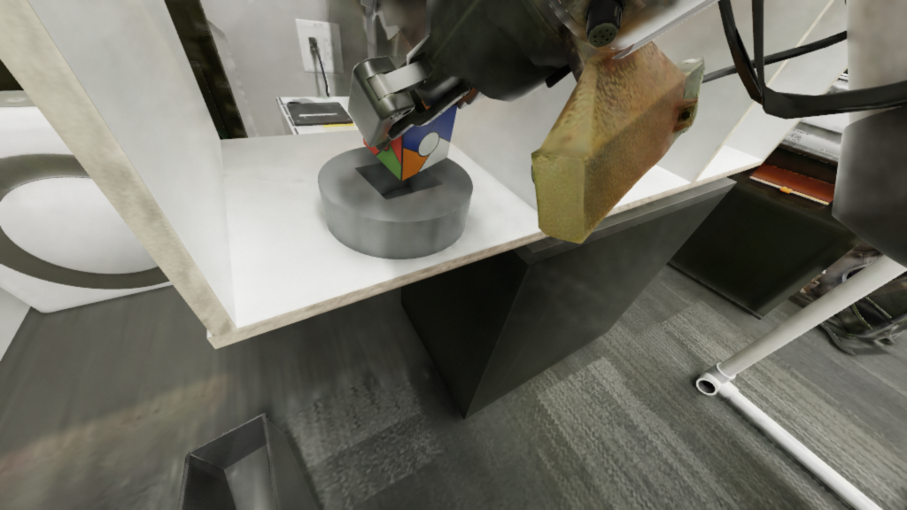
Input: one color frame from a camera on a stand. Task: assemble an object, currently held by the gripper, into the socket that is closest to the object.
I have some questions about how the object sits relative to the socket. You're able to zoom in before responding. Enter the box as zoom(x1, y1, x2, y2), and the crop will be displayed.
zoom(340, 90, 490, 240)
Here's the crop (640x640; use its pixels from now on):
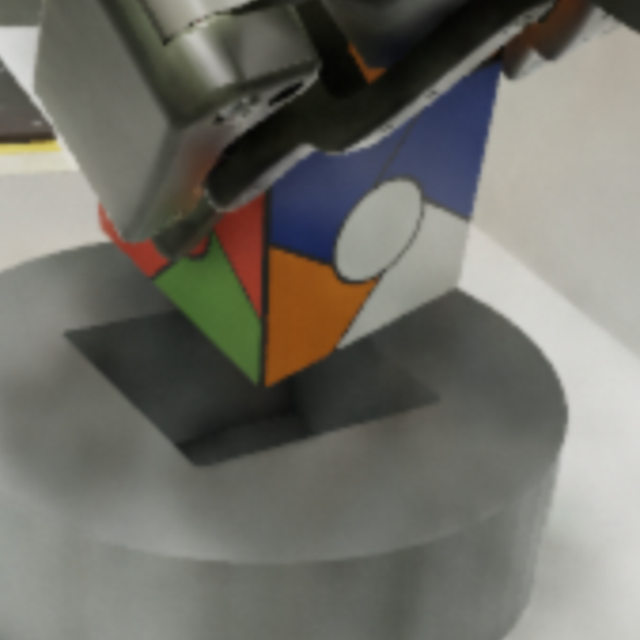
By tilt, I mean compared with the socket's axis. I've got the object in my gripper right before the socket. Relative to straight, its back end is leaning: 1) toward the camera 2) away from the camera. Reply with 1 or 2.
1
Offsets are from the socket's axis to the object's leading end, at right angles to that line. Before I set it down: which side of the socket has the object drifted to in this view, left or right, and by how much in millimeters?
Right, 6.2 millimeters
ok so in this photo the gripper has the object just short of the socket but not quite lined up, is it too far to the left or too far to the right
too far to the right
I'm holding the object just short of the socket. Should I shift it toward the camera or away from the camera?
I should shift it toward the camera.
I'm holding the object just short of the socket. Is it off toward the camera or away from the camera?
It's off away from the camera.
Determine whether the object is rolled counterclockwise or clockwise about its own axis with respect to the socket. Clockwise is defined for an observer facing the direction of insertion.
Counterclockwise
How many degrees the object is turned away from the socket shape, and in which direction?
7.5° counterclockwise
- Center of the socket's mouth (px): [252, 366]
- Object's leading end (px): [283, 258]
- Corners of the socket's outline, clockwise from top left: [60, 332], [296, 286], [444, 401], [197, 468]
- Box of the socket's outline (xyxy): [60, 286, 444, 468]
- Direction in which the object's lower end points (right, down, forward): [-0.17, 0.49, 0.86]
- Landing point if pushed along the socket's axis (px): [281, 308]
